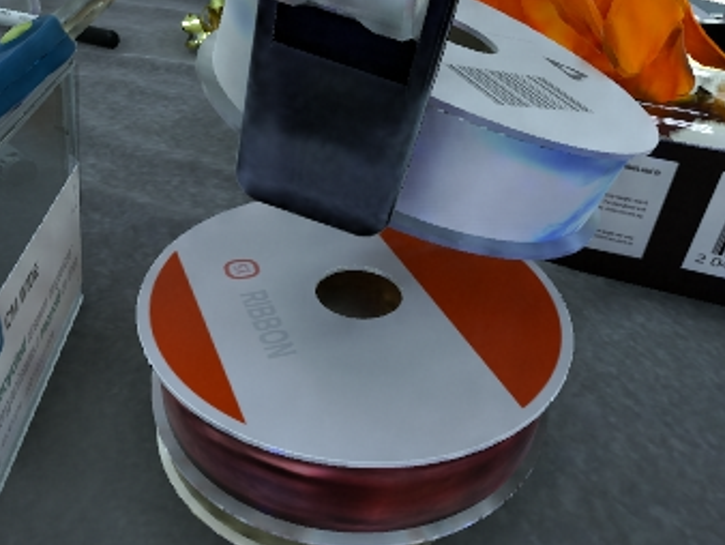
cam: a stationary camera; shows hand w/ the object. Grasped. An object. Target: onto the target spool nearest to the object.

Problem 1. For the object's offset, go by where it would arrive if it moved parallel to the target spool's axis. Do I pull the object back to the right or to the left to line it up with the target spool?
left
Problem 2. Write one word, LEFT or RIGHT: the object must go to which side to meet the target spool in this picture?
LEFT
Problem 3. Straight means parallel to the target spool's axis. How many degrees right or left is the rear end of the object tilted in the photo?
16.4° right.
